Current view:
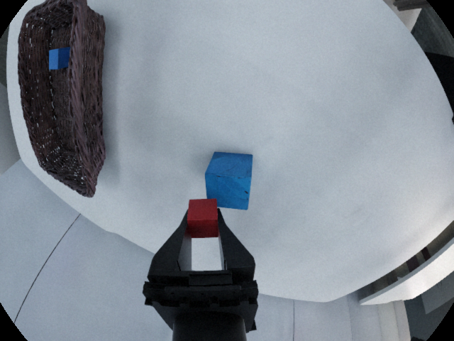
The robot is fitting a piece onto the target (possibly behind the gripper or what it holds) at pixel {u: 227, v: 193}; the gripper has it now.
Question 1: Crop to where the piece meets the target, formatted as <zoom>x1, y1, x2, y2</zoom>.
<zoom>100, 120, 260, 280</zoom>
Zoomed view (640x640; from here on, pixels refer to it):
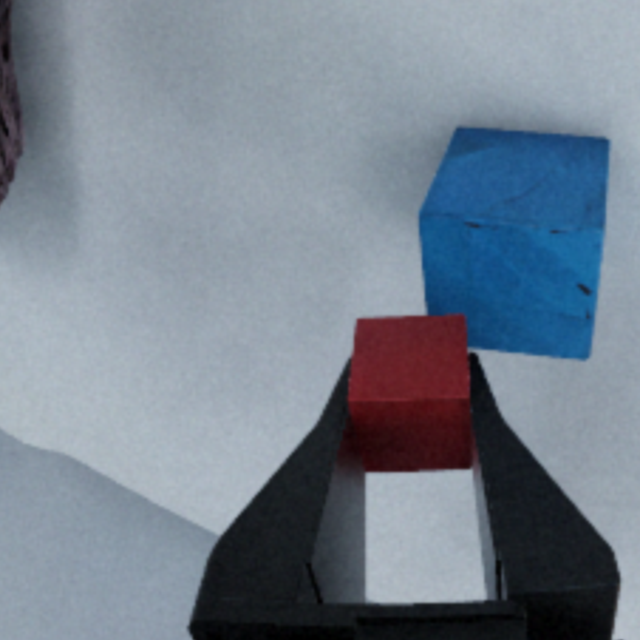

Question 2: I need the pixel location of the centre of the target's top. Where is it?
(508, 293)

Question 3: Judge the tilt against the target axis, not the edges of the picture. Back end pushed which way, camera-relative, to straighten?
Away from the camera.

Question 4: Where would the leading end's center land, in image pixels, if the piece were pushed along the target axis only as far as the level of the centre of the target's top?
(431, 306)

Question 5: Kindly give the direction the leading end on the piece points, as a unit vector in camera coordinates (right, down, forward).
[-0.09, -0.56, 0.82]

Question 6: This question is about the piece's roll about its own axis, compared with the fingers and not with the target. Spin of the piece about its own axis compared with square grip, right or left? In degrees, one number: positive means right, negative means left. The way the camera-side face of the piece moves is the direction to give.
0

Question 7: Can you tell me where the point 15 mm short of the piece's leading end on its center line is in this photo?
(414, 396)

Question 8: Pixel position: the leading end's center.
(414, 354)

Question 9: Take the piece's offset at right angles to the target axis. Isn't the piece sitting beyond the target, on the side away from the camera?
Yes

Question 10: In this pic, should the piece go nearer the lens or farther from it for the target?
Nearer

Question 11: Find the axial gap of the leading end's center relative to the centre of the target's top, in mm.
19.5

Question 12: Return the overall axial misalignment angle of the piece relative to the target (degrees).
14
